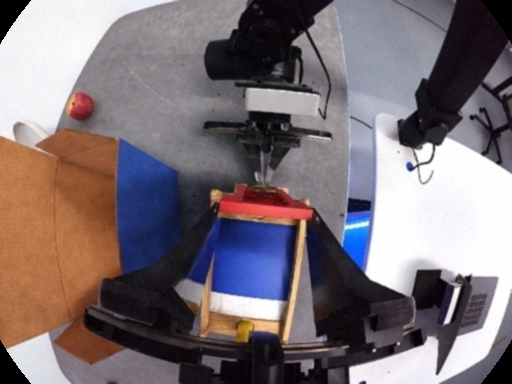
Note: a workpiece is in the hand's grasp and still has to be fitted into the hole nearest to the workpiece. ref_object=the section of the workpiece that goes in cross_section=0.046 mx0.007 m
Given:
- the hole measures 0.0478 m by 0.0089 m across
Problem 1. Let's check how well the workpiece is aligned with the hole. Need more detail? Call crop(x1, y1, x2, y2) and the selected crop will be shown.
crop(180, 90, 310, 220)
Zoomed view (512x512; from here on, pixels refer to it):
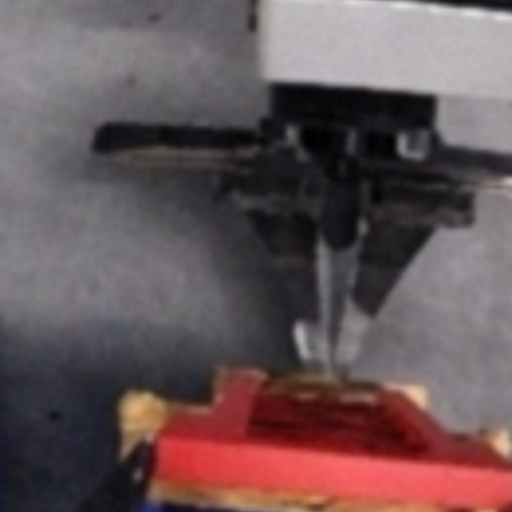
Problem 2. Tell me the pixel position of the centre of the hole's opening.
(318,401)
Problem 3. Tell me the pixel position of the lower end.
(315,390)
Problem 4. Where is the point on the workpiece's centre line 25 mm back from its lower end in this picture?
(320,403)
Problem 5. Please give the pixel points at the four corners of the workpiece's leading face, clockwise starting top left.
(238,374), (394,390), (392,407), (236,391)
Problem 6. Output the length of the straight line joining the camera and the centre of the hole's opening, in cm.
23.1 cm
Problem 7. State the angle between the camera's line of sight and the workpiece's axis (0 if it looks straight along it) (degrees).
8
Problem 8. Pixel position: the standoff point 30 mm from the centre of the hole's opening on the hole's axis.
(315,385)
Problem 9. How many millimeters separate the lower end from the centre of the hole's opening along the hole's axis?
Unclear from nearly end-on: probably 0 to 20 mm. A side view would help.
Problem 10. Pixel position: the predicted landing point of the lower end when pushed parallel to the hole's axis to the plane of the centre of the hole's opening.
(316,395)
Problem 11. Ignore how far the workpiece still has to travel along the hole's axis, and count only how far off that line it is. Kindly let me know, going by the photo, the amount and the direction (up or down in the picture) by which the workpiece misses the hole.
Up, 2 mm
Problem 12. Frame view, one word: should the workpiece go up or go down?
down
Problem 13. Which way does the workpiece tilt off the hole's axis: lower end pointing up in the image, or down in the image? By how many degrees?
16° up
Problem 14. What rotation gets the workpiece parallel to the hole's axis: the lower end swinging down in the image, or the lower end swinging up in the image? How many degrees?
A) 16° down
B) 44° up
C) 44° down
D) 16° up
A
